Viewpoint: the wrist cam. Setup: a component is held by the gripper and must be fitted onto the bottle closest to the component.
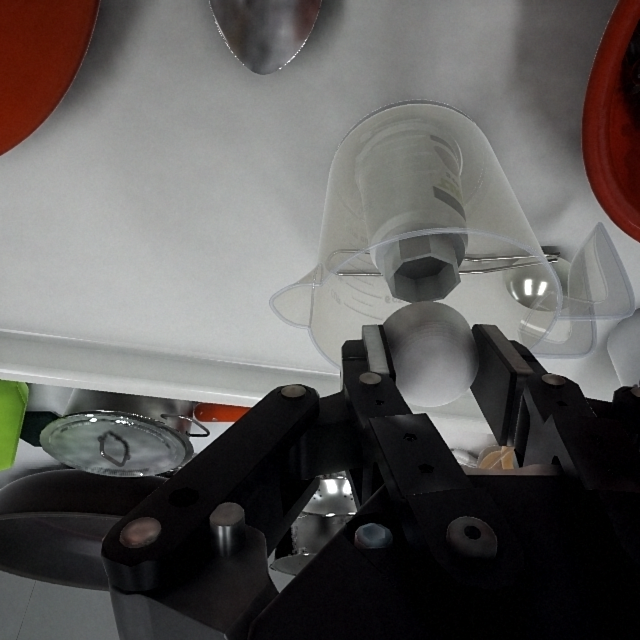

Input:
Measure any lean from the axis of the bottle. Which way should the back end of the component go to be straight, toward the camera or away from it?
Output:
Away from the camera, by 29°.
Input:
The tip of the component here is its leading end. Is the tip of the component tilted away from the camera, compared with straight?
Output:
Yes
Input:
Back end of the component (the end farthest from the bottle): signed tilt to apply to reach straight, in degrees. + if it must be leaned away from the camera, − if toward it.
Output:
29°
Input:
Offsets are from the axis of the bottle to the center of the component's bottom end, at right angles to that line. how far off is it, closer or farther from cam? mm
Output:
farther, 4.5 mm
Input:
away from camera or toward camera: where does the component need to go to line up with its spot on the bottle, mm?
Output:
toward camera, 4.5 mm
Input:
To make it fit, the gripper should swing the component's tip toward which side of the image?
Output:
Right
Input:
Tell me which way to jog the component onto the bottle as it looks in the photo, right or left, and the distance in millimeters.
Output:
Right, 2.8 millimeters
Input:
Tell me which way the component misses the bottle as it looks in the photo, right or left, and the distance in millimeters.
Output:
Left, 2.8 millimeters
